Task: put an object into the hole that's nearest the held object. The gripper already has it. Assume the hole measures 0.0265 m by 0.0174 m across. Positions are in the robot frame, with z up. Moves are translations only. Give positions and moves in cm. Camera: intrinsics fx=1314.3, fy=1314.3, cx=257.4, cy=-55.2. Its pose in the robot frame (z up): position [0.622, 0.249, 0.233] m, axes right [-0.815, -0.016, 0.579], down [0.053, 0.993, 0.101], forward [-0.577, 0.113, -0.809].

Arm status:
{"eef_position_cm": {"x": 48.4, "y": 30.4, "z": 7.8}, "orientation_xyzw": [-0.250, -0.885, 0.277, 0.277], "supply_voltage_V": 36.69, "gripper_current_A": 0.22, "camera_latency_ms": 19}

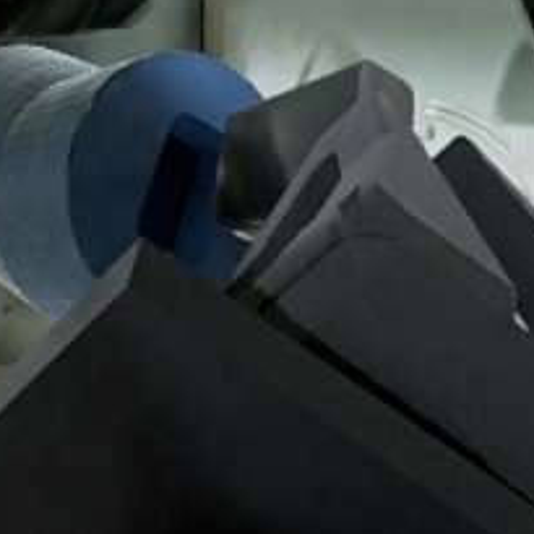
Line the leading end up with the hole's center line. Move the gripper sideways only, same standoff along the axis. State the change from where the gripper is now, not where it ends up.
{"x": 0.0, "y": 0.0, "z": 0.0}
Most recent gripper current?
0.22 A
